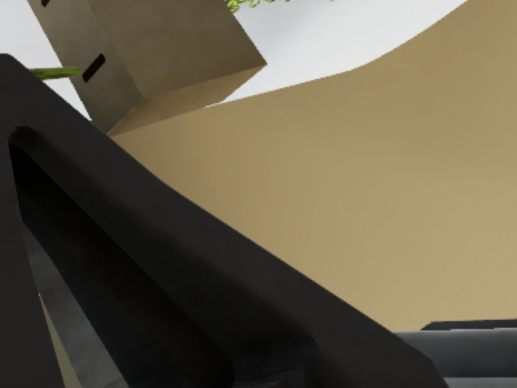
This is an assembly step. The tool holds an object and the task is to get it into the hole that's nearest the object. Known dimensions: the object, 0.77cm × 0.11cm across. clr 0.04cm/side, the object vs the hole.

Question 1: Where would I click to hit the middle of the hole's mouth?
(93, 68)
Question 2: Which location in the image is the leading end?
(76, 72)
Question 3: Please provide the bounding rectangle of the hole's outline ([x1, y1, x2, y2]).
[81, 53, 105, 82]
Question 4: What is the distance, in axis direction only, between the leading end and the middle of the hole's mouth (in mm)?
4.4
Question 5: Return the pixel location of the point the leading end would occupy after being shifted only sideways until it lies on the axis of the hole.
(76, 72)
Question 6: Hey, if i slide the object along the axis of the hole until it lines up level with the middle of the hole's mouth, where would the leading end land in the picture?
(94, 68)
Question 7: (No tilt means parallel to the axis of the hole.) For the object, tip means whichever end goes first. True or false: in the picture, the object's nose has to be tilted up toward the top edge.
True
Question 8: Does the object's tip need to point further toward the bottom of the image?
No
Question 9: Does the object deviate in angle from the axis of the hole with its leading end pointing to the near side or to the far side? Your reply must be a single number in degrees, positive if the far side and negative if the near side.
-3
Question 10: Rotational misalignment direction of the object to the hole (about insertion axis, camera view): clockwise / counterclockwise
clockwise
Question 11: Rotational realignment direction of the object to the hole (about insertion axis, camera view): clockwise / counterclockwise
counterclockwise
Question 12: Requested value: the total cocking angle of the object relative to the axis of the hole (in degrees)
8
